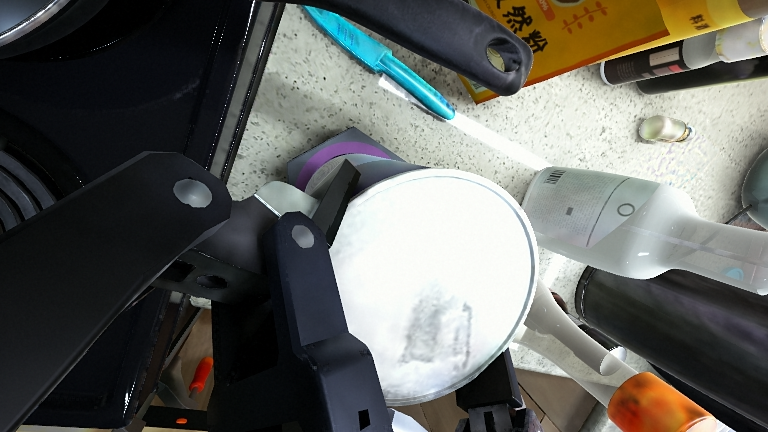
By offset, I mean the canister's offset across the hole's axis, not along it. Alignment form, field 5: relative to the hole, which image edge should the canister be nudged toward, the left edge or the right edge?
Right edge
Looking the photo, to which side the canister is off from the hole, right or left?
Left
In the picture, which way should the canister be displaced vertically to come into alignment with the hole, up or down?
Down
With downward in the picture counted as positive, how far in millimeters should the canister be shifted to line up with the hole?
+3.9 mm
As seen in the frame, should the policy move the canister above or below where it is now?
Below
